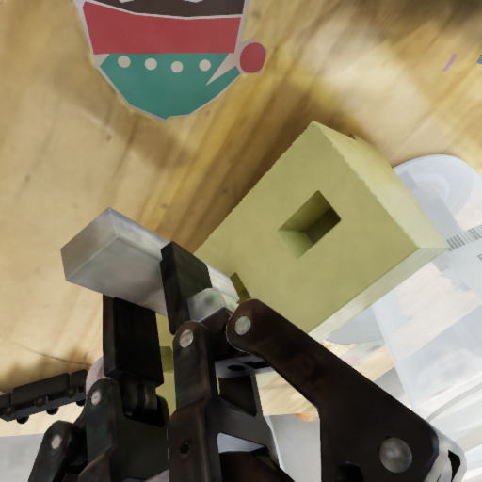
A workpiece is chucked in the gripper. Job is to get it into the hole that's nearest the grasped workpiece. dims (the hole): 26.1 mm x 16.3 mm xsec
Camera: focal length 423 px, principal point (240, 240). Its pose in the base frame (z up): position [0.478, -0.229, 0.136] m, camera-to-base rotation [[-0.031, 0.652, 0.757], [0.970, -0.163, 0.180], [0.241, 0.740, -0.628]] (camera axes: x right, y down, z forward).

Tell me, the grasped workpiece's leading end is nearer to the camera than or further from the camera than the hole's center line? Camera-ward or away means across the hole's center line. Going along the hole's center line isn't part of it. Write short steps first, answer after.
Leading end at (214, 302), hole at (227, 301)
Gap along the axis ≈ 6.8 mm
Pushed straight in, it lands at (224, 300)
Its miss has a component of 3.3 px further from the camera
Scale that way ≈ 1.57 px/mm
Offset = 3.3 / 1.57 = 2.1 mm
Answer: Further
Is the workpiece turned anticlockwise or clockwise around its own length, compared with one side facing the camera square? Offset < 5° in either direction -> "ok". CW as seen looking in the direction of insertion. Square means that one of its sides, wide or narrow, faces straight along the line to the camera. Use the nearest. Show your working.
Across its leading end, its midline runs from (194, 316) to (234, 287)
Square to the camera, that would run from (203, 326) to (225, 278)
So it's rolled about 35° clockwise
Answer: Clockwise
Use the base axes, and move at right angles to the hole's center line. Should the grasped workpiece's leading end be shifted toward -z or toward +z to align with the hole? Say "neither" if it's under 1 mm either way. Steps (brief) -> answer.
Move toward the bottom of the picture ≈ 0.6 mm, along [0.53, -0.03, 0.85]
Move further from the camera ≈ -2.1 mm, along [0.62, -0.66, -0.42]
z: 0.6 × 0.85 + -2.1 × -0.42 = 1.4 mm
Answer: +z
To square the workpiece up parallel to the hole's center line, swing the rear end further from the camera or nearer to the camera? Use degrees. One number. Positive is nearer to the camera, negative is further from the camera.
-10
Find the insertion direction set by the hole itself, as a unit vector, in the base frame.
[0.58, 0.75, -0.33]
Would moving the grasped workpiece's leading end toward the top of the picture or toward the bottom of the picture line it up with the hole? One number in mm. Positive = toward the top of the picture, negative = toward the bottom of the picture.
-0.6
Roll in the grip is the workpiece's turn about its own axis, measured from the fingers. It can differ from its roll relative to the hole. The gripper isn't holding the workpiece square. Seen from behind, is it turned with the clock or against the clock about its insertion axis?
It's turned against the clock.
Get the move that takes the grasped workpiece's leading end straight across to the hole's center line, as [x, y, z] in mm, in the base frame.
[-1.0, 1.4, 1.4]
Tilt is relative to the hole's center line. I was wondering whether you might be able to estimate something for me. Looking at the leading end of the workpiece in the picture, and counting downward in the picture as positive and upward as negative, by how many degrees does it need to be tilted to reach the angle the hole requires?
-20°
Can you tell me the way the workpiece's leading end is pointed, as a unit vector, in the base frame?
[0.81, 0.58, -0.08]
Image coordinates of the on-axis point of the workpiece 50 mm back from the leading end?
(140, 267)
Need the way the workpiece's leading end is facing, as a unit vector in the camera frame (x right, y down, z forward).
[0.51, 0.37, 0.77]
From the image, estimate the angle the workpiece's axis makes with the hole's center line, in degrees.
22°
